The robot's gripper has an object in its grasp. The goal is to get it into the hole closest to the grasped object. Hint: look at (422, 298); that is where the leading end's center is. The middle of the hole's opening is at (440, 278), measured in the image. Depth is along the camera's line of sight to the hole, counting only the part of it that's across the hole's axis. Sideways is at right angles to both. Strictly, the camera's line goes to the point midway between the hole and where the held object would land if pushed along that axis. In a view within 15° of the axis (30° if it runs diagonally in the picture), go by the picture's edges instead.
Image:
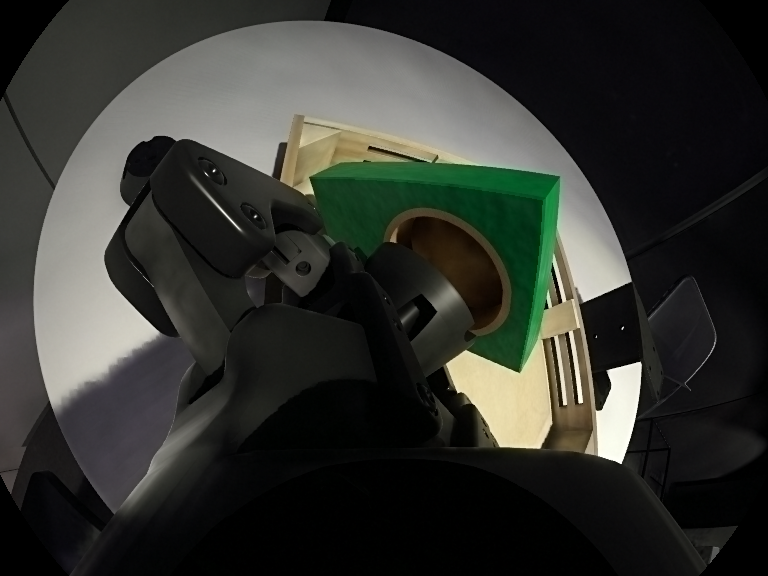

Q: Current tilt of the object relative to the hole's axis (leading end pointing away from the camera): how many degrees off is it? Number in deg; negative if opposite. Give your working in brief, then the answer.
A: If it were straight, the object would be seen about 55° from end-on
It's seen about 69° from end-on
Its back end leans 69 - 55 = 14° farther from the camera, so its leading end points closer to the camera
Answer: -14

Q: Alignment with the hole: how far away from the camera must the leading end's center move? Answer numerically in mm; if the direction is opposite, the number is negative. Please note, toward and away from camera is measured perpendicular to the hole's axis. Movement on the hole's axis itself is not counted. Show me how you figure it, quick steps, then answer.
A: Leading end at (422, 298), hole at (440, 278)
Gap along the axis ≈ 12.0 mm
Pushed straight in, it lands at (436, 283)
Its miss has a component of 6.5 px farther from the camera
Scale that way ≈ 1.34 px/mm
Offset = 6.5 / 1.34 = 4.9 mm
Answer: -4.9

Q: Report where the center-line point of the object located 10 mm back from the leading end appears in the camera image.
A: (407, 312)

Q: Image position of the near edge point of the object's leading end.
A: (443, 275)

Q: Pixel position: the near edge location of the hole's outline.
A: (477, 241)

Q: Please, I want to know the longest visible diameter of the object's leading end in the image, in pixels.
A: 136 px

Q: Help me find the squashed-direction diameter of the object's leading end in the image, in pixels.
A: 51 px

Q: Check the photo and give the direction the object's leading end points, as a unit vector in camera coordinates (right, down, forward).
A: [0.72, -0.63, 0.29]

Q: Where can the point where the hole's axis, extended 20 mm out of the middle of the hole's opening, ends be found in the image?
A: (415, 303)

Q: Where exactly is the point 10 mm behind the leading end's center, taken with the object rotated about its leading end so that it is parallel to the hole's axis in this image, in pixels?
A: (409, 311)

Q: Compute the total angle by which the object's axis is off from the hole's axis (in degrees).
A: 14 degrees
